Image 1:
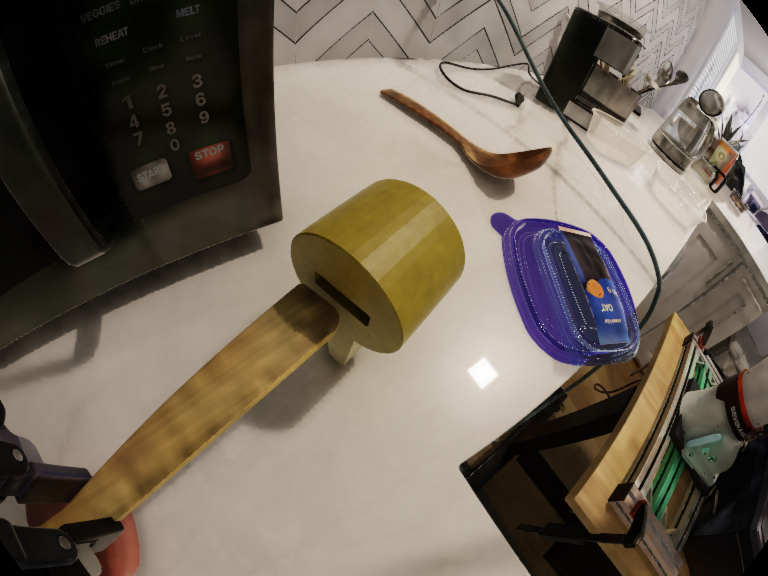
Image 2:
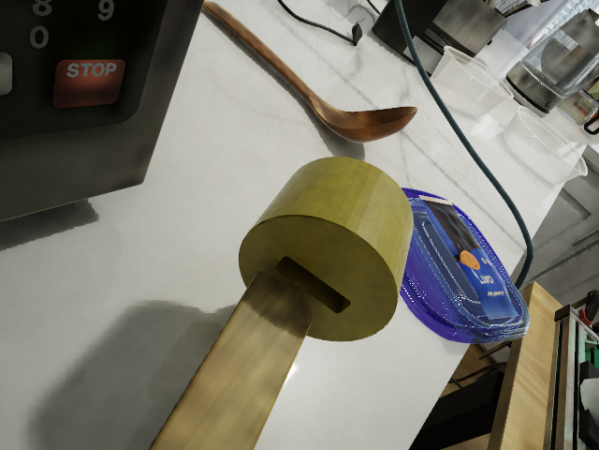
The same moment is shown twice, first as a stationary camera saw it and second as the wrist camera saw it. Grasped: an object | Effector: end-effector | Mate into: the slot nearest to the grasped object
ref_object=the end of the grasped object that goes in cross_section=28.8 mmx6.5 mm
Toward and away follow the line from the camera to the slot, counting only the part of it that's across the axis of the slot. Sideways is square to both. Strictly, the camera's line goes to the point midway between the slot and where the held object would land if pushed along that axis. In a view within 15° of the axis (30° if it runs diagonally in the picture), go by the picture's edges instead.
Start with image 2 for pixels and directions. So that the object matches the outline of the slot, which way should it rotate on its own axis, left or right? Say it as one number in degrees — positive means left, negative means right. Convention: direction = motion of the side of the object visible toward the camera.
1
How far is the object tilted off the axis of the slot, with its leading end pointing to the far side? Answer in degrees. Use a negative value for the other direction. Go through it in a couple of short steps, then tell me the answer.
If it were straight, the object would be seen about 50° from end-on
It's seen about 47° from end-on
Its back end leans 50 - 47 = 3° to the near side, so its leading end points to the far side
=> 3
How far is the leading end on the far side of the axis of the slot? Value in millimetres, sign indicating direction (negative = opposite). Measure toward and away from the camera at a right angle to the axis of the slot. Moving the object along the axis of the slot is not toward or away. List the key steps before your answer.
Image 2: leading end at (288, 290), slot at (312, 285)
Image 1: leading end at (326, 301), slot at (340, 298)
Let g be the gap along the axis, d the offset away from image 2's camera, and s the offset to the right in image 2
s ≈ -7.8 mm
In image 2 it looks 5.9 mm out along the axis: 0.74 g + 0.67 d + 0.02 s = 5.9
In image 1 it looks -3.5 mm across the axis (down is positive): 0.52 d + 0.85 s = -3.5
Solving: g = 2.7 mm, d = 6.0 mm
=> 6.0
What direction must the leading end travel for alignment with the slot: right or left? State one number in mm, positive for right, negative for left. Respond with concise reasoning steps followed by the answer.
Leading end at (288, 290), slot at (312, 285)
Gap along the axis ≈ 2.7 mm
Pushed straight in, it lands at (291, 285)
Its miss has a component of 19.1 px left
Scale that way ≈ 2.44 px/mm
Offset = 19.1 / 2.44 = 7.8 mm
=> 7.8
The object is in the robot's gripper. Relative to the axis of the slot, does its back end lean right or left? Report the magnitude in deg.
Left, 1°
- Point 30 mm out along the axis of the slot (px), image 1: (290, 344)
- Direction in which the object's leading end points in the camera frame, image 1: [0.64, -0.56, 0.52]
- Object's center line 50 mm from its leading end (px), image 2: (229, 393)
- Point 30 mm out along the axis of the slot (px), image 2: (285, 344)
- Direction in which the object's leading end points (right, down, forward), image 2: [0.34, -0.51, 0.79]
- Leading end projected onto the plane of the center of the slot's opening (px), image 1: (330, 298)
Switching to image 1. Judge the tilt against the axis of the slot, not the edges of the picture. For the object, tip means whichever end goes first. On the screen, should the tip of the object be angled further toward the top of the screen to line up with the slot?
Yes
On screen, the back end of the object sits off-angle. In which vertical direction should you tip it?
Down
